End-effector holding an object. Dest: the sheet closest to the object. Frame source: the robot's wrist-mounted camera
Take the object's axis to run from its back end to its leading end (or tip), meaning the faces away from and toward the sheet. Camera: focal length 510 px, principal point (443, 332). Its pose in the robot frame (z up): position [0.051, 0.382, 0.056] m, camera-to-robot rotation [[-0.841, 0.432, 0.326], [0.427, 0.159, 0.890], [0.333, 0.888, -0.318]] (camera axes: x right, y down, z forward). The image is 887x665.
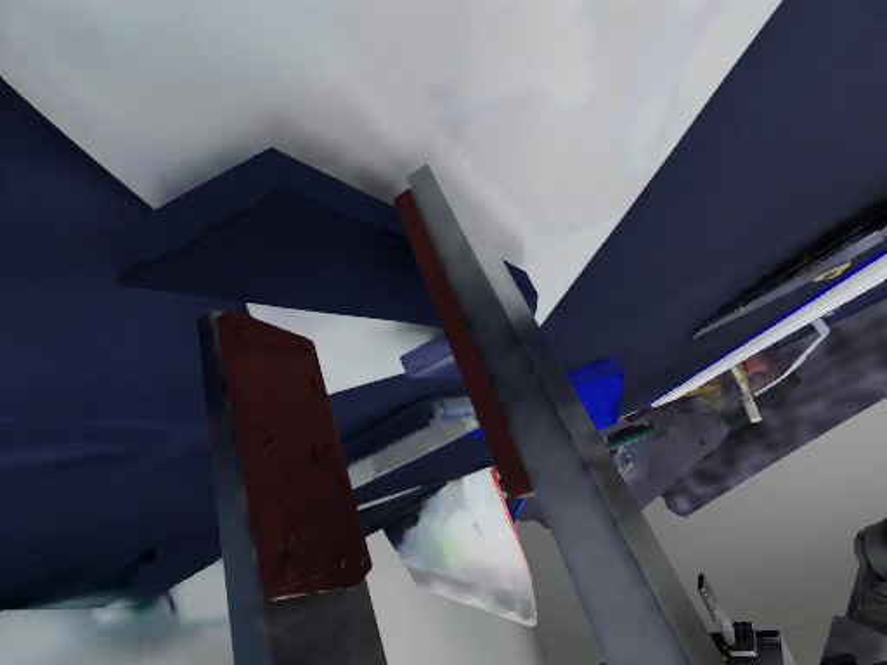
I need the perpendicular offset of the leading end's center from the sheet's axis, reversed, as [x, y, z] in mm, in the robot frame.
[-2.8, -7.5, 0.0]
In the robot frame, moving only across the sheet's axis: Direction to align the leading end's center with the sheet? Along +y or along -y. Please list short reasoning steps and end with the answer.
Move right ≈ 0.2 mm, along [-0.95, 0.32, 0.00]
Move farther from the camera ≈ -8.0 mm, along [0.32, 0.95, 0.00]
y: 0.2 × 0.32 + -8.0 × 0.95 = -7.5 mm
Answer: -y
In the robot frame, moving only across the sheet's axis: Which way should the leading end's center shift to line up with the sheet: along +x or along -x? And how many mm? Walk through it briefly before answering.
Move right ≈ 0.2 mm, along [-0.95, 0.32, 0.00]
Move farther from the camera ≈ -8.0 mm, along [0.32, 0.95, 0.00]
x: 0.2 × -0.95 + -8.0 × 0.32 = -2.8 mm
Answer: 2.8 mm -x
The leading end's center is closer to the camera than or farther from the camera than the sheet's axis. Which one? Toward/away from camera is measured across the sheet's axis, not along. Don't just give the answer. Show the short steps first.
Leading end at (444, 306), sheet at (429, 264)
Gap along the axis ≈ 7.9 mm
Pushed straight on, it lands at (434, 278)
Its miss has a component of 14.4 px farther from the camera
Scale that way ≈ 1.8 px/mm
Offset = 14.4 / 1.8 = 8.0 mm
Answer: farther
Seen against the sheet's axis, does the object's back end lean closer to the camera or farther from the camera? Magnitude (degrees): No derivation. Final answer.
1° farther
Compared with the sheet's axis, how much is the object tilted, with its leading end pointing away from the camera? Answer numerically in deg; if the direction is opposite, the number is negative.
-1
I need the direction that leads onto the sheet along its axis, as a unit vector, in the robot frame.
[0.00, 0.00, -1.00]
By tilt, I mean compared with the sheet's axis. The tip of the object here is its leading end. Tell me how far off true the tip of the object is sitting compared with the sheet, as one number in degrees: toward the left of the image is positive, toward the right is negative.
3°
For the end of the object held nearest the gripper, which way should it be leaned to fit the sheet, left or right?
left
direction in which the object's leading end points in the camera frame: [-0.39, -0.87, 0.30]
